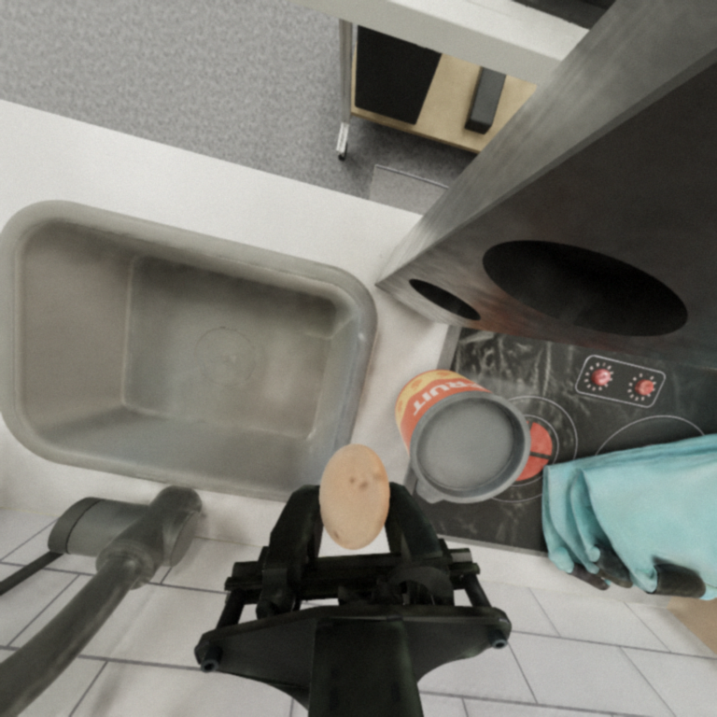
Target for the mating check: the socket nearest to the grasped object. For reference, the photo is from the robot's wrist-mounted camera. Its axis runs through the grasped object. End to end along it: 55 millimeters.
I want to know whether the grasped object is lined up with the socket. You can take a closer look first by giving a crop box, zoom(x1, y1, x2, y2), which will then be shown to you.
zoom(130, 180, 570, 620)
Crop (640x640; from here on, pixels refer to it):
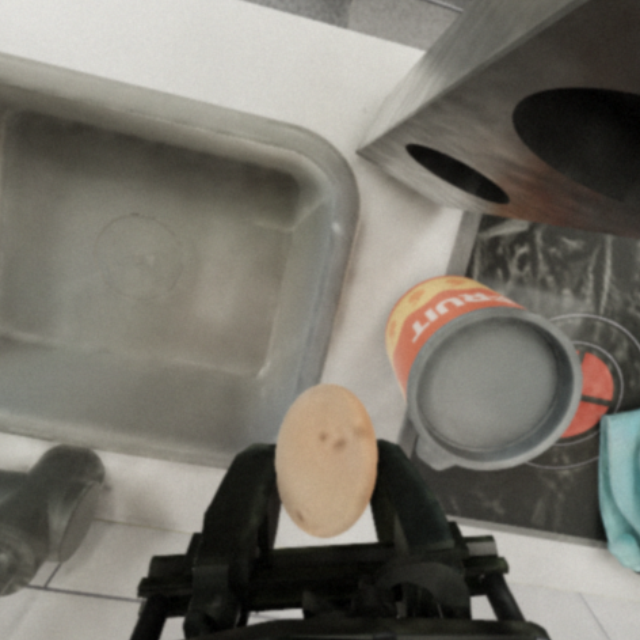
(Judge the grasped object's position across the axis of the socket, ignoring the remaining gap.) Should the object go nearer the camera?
Yes
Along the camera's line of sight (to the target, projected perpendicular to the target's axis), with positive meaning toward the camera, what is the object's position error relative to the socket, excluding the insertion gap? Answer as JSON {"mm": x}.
{"mm": -12.4}
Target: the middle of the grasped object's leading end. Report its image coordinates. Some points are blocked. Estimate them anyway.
x=329, y=387
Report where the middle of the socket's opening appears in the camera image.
x=455, y=174
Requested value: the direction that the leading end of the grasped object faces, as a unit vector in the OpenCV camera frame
[0.04, -0.99, -0.15]
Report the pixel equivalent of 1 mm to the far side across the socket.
0.8
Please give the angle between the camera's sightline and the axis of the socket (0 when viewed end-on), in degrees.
78°
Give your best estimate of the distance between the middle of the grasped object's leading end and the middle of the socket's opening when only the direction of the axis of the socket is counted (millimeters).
81.0 mm
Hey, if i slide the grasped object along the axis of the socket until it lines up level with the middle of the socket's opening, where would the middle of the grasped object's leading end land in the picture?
x=454, y=183
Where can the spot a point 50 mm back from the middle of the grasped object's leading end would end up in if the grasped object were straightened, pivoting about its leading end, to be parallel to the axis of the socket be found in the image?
x=262, y=495
